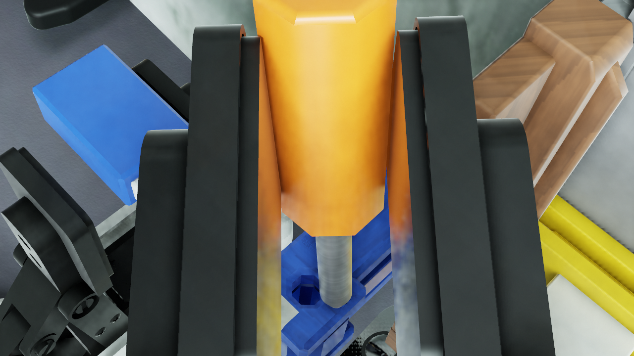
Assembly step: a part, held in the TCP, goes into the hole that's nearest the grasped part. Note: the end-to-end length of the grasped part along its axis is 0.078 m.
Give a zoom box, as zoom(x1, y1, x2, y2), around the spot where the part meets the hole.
zoom(260, 156, 460, 356)
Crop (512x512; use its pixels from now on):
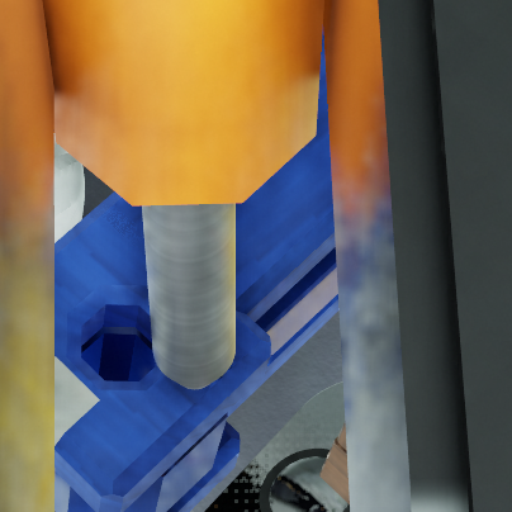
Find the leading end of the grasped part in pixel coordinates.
(195, 372)
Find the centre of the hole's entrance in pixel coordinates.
(122, 337)
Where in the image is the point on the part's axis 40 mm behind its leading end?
(183, 58)
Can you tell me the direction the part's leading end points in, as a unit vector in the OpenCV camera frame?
[0.04, 0.58, 0.81]
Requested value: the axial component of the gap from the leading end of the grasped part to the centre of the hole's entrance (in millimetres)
8 mm
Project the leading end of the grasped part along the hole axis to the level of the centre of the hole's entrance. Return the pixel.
(185, 411)
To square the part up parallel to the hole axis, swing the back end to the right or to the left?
Right
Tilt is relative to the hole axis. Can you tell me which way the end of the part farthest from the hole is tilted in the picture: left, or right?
Left
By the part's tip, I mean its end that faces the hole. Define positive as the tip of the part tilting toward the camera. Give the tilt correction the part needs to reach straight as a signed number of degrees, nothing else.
-4
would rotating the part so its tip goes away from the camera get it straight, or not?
yes
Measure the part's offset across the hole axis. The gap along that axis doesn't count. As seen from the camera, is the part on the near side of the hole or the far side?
near
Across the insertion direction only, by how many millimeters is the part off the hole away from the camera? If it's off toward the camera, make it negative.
-5 mm
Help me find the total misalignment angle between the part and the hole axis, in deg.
8°
